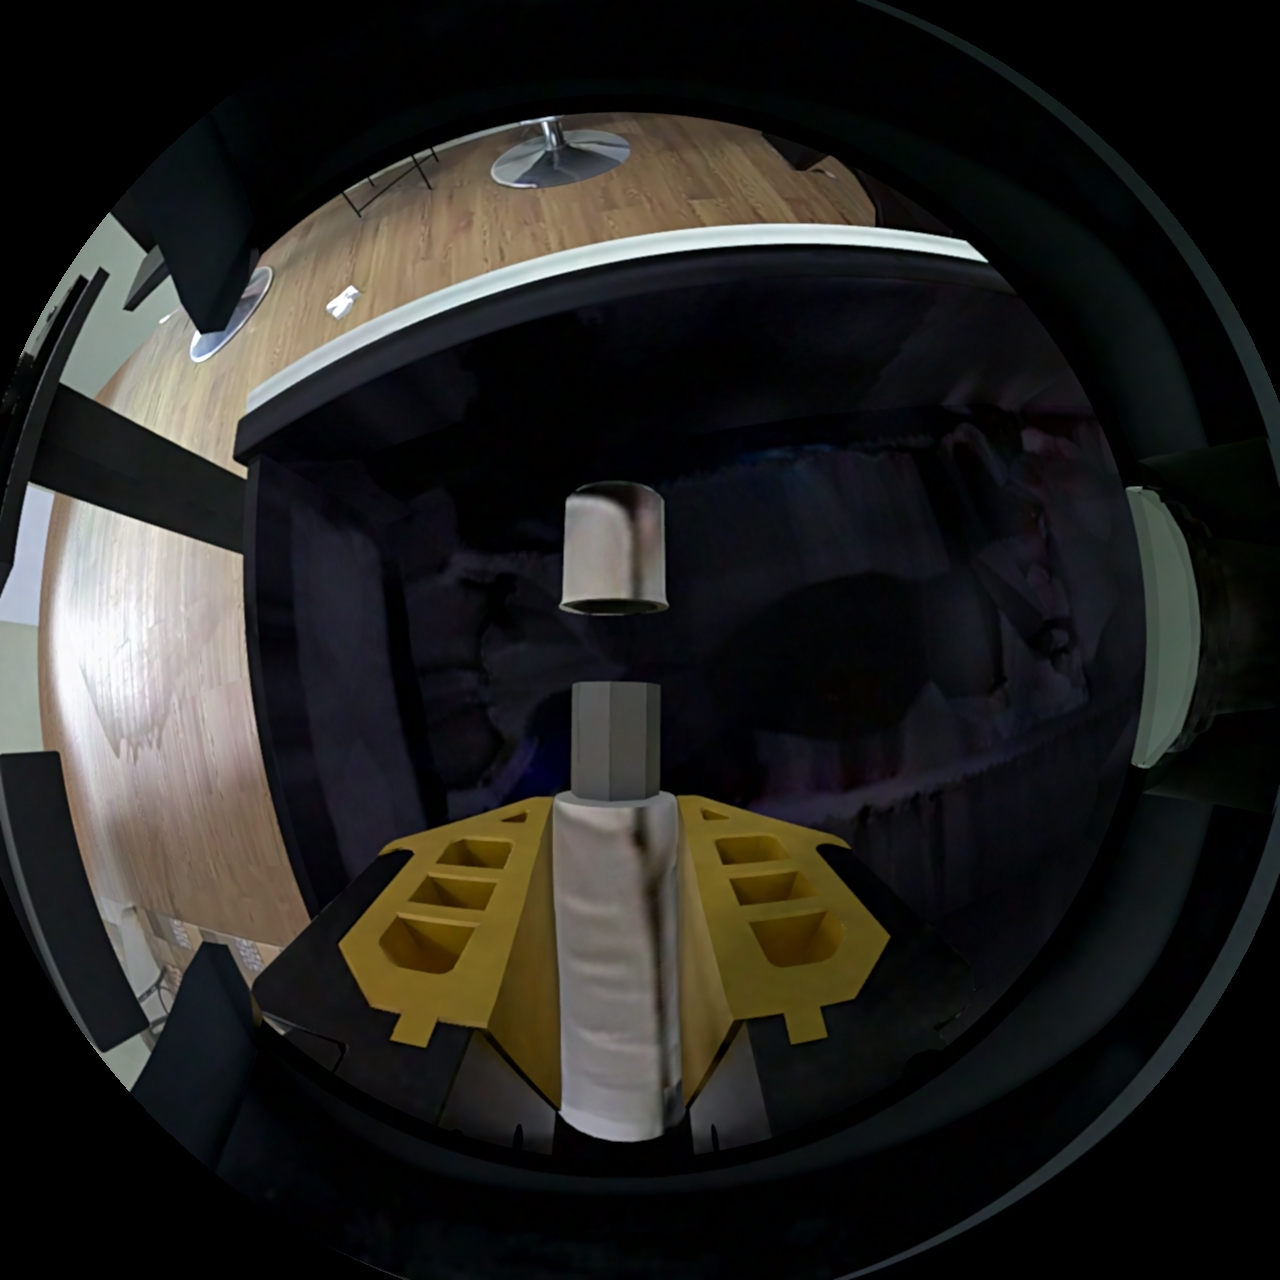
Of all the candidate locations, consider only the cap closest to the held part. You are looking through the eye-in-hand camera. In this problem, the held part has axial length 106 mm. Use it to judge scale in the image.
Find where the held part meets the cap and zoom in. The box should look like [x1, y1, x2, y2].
[400, 490, 890, 980]
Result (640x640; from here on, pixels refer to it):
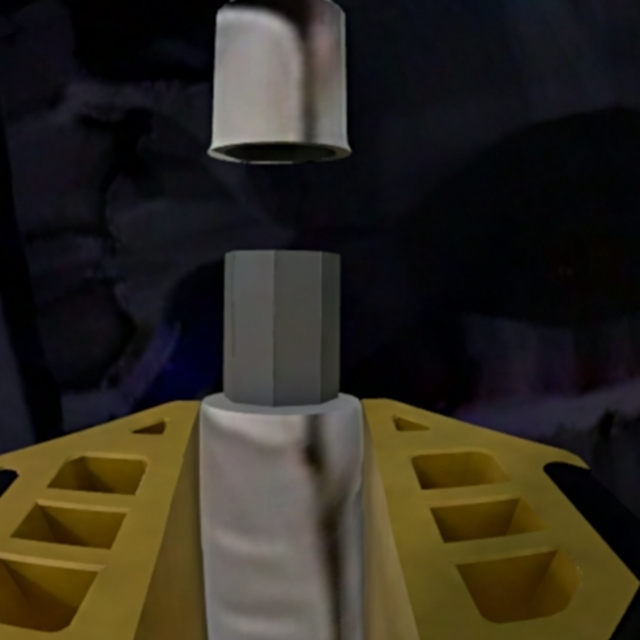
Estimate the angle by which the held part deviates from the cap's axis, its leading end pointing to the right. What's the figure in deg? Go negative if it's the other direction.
0.5
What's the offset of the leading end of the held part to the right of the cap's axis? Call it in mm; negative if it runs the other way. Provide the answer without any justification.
0
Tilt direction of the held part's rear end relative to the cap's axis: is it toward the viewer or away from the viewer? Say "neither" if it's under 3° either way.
Toward
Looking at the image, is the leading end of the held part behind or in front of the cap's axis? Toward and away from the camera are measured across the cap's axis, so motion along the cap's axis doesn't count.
In front
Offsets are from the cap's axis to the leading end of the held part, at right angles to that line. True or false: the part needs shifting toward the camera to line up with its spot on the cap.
False
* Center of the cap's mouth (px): (280,153)
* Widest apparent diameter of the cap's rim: 113 px
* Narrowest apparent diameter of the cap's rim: 18 px
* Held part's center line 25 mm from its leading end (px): (282,417)
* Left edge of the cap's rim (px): (222,153)
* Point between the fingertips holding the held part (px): (282,419)
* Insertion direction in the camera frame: [-0.01, -1.00, 0.09]
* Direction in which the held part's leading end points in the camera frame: [0.00, -0.99, 0.17]
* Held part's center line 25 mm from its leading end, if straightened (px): (283,414)
